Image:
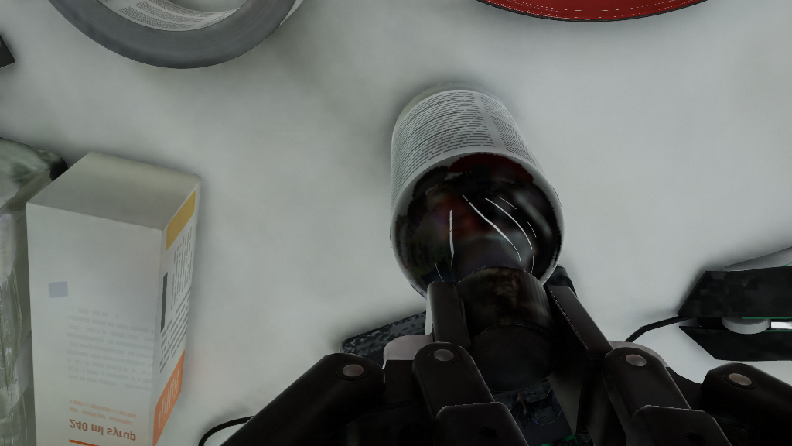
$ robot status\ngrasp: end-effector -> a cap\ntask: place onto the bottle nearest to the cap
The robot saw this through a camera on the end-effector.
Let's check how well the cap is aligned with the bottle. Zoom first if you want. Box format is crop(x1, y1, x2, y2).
crop(410, 246, 610, 446)
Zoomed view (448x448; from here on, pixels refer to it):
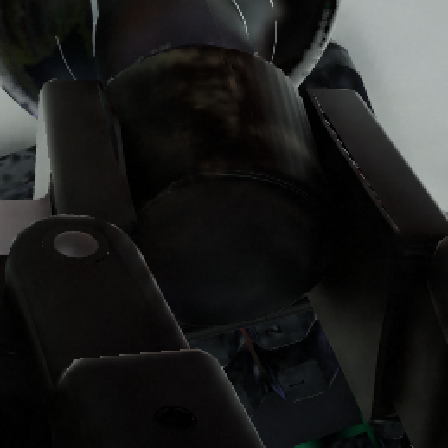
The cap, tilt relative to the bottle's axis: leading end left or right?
Right
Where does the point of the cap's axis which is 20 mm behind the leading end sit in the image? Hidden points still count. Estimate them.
(219, 254)
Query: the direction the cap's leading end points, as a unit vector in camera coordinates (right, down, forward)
[-0.01, -0.59, 0.80]
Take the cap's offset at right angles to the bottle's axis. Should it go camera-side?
No.
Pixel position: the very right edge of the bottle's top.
(276, 97)
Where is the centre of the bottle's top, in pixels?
(189, 118)
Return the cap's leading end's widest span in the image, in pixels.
222 px
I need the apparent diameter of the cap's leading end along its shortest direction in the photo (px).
156 px
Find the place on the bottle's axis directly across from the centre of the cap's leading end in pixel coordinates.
(196, 144)
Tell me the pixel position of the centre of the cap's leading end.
(193, 127)
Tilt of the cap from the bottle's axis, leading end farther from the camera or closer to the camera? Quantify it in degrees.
Closer, 9°
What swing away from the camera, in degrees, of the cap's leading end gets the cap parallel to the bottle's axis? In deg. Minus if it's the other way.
9
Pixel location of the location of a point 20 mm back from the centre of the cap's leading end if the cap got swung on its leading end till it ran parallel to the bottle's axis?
(222, 233)
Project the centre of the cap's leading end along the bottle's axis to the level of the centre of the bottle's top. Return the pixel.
(186, 101)
